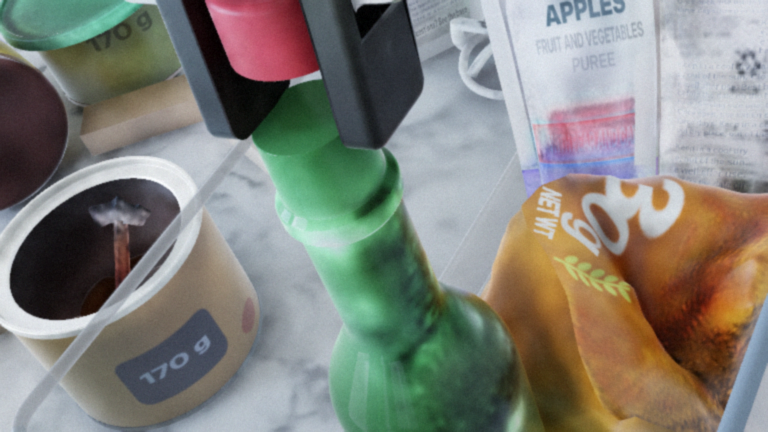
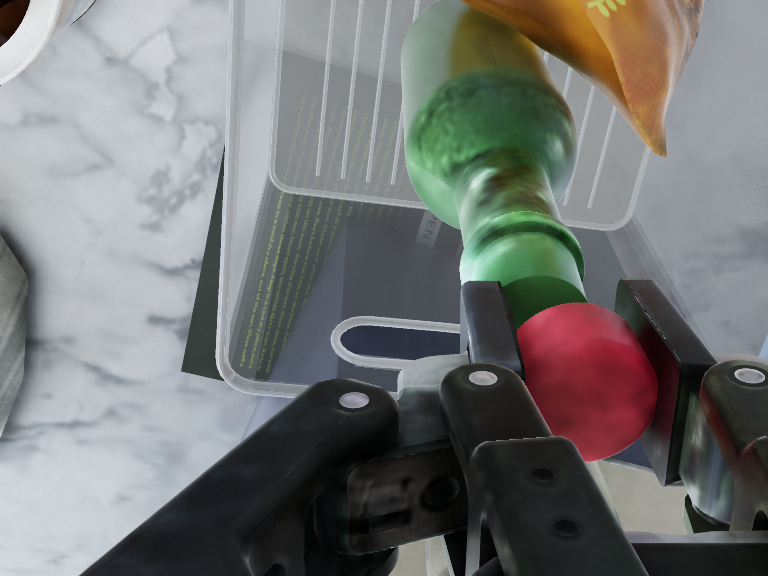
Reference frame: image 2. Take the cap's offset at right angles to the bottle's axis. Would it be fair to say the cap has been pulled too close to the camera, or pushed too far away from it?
pulled
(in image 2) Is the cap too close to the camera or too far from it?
Too close
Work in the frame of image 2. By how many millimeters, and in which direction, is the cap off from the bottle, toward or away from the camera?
1 mm toward the camera
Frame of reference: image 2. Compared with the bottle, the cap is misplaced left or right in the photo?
Right
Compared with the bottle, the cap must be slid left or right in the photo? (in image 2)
Left
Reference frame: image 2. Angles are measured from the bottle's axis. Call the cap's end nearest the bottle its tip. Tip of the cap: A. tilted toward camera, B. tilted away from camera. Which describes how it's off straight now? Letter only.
B
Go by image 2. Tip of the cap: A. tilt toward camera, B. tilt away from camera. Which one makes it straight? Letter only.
A
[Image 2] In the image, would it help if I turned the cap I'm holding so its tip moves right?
Yes
